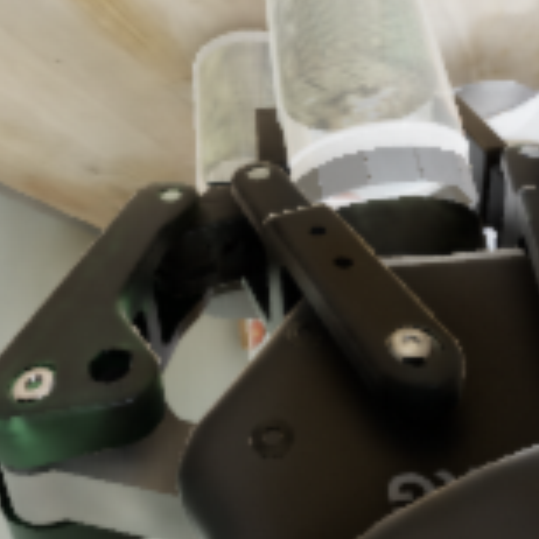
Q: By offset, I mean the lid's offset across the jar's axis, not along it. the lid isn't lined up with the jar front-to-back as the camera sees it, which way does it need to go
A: forward, toward the camera

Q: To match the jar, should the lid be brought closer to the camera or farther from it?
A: Closer

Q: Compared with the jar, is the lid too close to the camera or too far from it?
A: Too far

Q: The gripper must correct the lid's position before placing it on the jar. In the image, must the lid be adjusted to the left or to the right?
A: To the right

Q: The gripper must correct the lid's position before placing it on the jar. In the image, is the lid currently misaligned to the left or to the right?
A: To the left

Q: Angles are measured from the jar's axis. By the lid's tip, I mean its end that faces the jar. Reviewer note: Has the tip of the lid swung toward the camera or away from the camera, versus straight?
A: The tip has swung 4° away from the camera.

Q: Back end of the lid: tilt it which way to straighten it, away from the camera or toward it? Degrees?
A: Away from the camera, 4°

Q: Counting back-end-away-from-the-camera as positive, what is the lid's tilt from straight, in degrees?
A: -4 degrees
